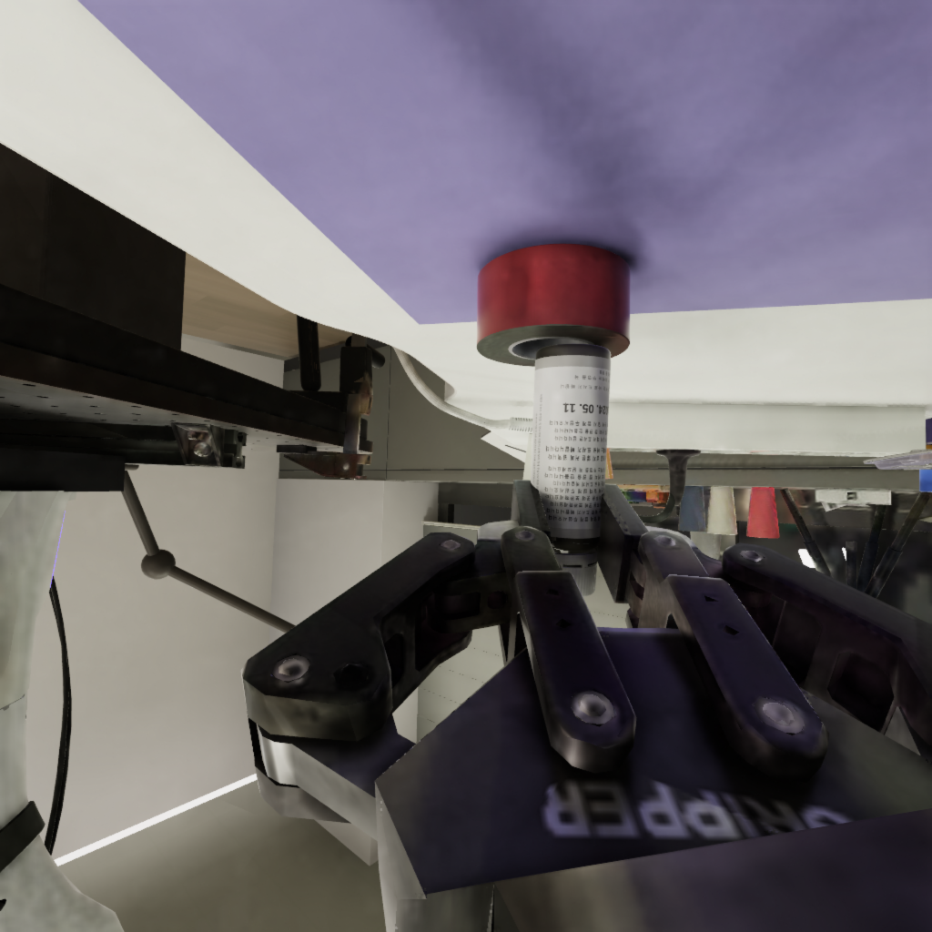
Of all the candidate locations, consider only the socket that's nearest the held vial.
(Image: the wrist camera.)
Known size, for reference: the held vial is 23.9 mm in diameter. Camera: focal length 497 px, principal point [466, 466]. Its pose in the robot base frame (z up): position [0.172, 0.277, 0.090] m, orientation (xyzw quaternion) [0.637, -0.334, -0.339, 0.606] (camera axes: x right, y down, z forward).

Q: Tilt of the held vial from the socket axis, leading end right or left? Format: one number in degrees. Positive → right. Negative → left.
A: 1.3
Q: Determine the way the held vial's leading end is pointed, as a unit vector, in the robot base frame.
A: [0.08, 0.04, -1.00]
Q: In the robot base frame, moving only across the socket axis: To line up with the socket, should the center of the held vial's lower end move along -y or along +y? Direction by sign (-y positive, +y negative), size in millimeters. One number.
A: 2.3
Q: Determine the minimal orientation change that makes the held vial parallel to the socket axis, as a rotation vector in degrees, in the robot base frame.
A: [-2, 4, 0]
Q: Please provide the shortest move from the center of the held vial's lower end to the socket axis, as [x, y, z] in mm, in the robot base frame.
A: [-12.6, -2.3, 0.0]
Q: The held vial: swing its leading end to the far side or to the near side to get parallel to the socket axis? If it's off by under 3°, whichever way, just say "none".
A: Far side
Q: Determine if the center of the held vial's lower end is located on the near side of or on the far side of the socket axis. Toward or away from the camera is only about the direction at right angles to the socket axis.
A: Near side
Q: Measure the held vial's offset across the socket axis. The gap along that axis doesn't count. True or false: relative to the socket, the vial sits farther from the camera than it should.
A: False
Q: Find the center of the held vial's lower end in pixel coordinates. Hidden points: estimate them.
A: [573, 349]
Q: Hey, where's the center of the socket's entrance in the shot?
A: [551, 349]
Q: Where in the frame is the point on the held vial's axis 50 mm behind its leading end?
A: [566, 504]
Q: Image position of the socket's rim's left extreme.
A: [512, 350]
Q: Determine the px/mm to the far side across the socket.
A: 0.8
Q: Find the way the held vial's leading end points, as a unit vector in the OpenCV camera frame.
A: [0.03, -1.00, -0.05]
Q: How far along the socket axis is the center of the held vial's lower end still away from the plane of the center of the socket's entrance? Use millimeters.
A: 3.1 mm
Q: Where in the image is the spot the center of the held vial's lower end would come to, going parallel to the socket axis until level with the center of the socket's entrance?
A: [573, 340]
